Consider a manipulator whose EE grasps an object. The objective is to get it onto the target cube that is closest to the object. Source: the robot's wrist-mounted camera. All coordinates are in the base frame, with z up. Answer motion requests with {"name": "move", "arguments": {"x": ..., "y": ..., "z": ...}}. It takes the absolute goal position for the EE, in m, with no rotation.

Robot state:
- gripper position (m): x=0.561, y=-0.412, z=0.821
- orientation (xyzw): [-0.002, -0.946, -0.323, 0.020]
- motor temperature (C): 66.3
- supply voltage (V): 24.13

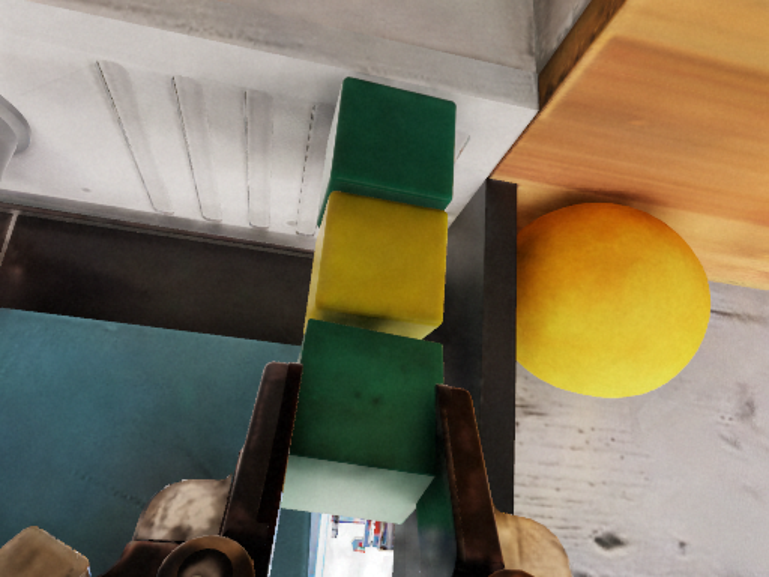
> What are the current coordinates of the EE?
x=0.561, y=-0.412, z=0.821
